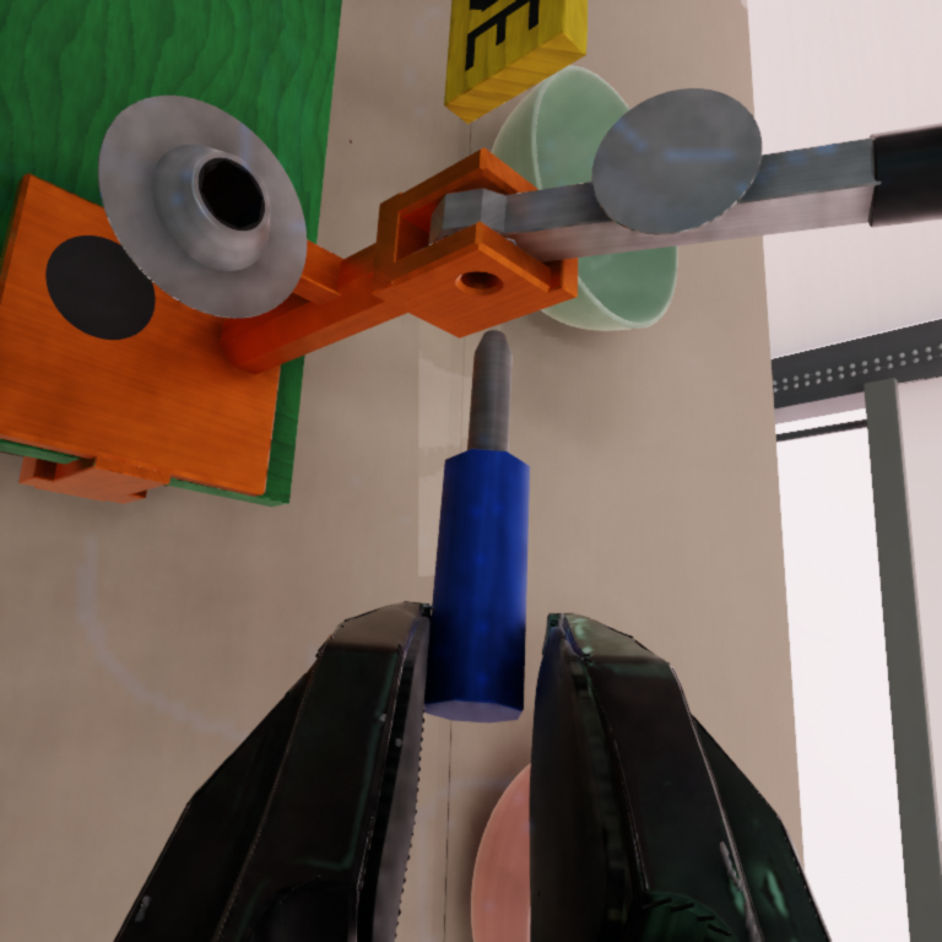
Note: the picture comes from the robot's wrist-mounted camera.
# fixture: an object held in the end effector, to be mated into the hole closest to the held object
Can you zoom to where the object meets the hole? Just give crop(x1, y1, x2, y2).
crop(220, 180, 660, 620)
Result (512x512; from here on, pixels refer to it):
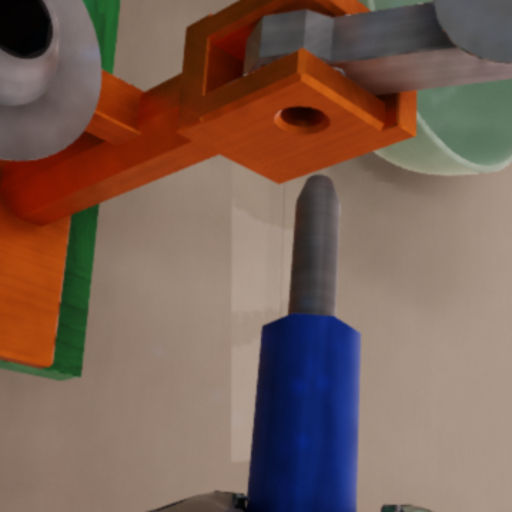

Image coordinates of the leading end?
[319, 181]

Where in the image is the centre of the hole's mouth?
[302, 120]

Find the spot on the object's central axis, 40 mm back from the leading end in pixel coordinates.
[303, 456]

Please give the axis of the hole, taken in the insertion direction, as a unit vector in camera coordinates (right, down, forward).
[0.06, -0.97, 0.24]

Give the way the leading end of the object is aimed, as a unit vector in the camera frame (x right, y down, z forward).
[0.06, -0.87, 0.48]

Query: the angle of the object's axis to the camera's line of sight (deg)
51 deg

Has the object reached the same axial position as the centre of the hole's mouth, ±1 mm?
No

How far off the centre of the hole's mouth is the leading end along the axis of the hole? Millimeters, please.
11.9 mm

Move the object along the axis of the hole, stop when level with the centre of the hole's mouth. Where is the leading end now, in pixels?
[323, 102]

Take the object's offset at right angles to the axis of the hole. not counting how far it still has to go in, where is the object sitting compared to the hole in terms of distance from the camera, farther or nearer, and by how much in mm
nearer, 5.4 mm

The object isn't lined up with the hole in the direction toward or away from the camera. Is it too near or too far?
Too near

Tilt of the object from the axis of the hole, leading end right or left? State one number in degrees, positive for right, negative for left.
0

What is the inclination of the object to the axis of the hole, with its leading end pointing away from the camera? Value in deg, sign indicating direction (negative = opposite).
15
